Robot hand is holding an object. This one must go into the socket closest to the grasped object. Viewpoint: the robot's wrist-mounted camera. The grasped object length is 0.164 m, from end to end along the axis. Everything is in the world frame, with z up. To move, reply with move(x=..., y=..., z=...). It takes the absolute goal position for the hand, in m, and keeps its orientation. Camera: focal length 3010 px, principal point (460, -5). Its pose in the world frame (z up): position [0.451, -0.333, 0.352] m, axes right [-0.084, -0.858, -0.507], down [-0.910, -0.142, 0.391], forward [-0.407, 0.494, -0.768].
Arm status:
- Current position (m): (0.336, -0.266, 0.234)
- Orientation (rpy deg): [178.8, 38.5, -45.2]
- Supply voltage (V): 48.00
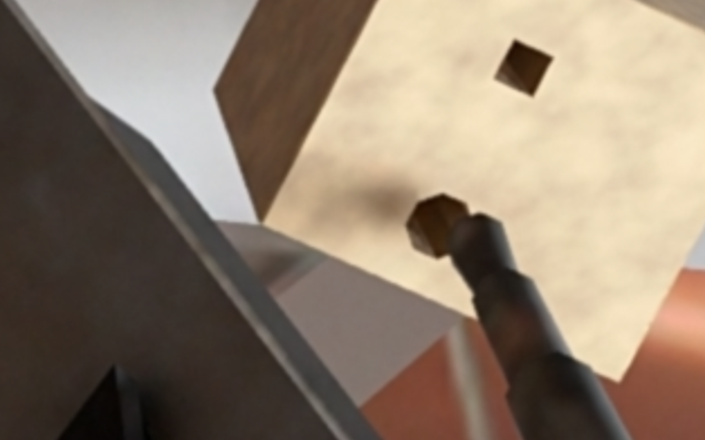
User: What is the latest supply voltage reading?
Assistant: 48.00 V
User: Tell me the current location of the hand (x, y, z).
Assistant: (0.336, -0.266, 0.234)
